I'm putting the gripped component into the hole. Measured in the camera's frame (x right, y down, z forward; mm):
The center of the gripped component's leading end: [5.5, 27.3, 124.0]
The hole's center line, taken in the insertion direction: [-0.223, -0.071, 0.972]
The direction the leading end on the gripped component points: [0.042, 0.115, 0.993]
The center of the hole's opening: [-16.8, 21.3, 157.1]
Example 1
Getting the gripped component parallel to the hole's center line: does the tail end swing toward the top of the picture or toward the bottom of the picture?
down

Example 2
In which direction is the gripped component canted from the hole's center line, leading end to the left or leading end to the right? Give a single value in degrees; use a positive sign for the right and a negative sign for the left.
15

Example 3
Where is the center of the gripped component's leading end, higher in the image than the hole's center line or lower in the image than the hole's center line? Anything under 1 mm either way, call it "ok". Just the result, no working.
lower

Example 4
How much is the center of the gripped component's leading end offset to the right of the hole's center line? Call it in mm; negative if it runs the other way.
14.4
